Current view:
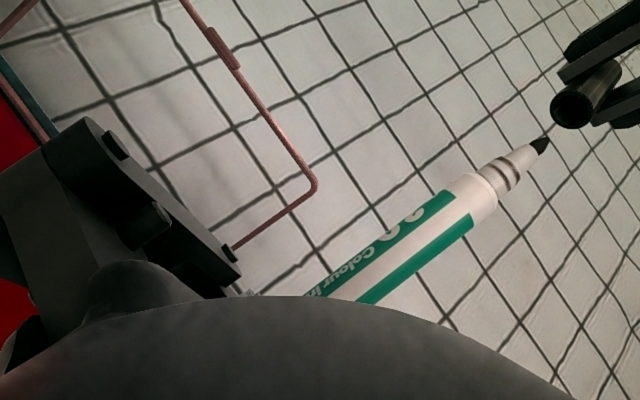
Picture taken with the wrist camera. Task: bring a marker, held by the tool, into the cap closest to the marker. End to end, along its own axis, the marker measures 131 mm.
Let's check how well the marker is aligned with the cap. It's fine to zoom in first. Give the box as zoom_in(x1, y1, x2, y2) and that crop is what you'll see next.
zoom_in(450, 0, 640, 190)
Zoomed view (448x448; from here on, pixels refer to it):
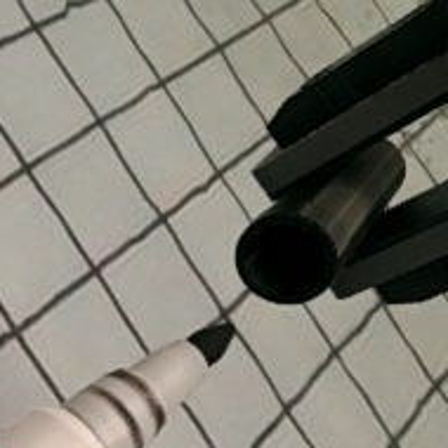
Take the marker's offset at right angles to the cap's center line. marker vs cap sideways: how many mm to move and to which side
2.3 mm, left
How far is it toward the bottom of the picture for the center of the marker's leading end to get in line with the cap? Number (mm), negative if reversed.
4.2
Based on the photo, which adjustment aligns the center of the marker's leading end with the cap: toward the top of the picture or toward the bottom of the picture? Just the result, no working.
down
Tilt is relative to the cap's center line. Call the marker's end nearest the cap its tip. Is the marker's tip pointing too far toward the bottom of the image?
No
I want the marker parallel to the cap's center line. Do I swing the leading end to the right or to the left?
left
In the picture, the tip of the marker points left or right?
right
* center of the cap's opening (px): (283, 261)
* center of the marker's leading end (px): (232, 326)
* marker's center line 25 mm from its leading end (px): (101, 427)
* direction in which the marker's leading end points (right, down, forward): [0.80, -0.59, 0.11]
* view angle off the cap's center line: 29 deg
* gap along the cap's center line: 31.6 mm
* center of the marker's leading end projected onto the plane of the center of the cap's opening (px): (306, 243)
